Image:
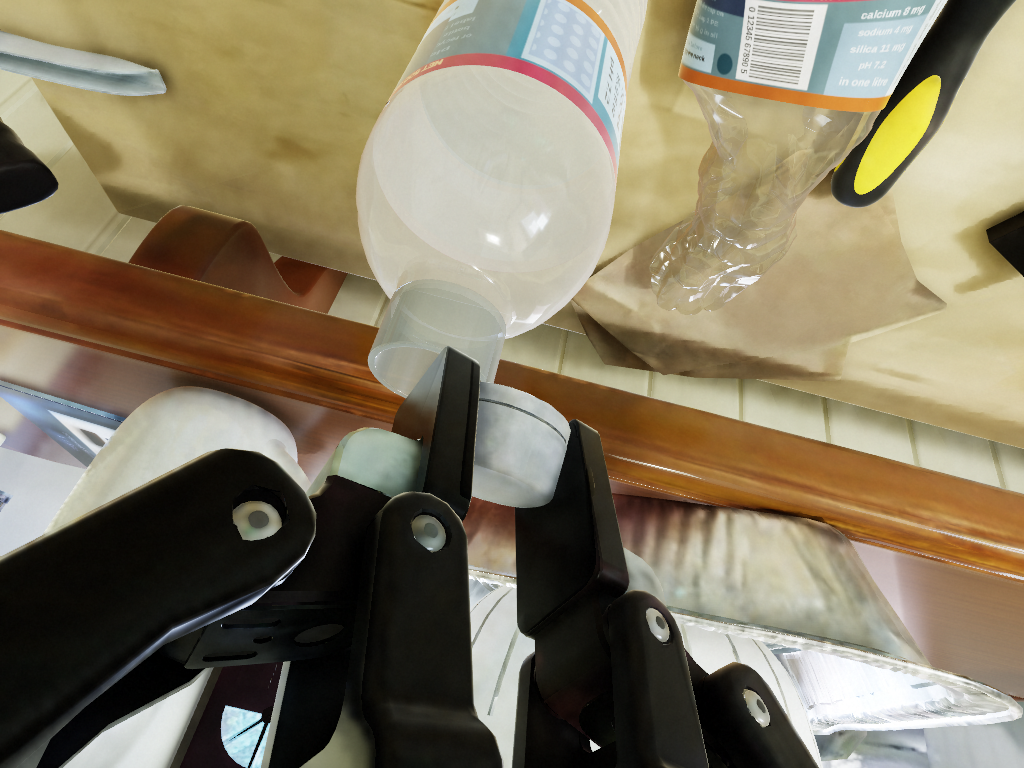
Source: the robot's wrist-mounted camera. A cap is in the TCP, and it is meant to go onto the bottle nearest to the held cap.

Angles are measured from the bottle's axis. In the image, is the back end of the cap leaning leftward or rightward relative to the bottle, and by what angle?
Leftward, 4°
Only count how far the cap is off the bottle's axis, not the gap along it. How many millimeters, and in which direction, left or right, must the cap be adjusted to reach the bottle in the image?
17.1 mm, left
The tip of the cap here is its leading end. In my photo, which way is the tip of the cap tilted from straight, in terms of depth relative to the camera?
Toward the camera
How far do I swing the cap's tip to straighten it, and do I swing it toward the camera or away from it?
4°, away from the camera
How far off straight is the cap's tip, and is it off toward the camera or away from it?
4°, toward the camera
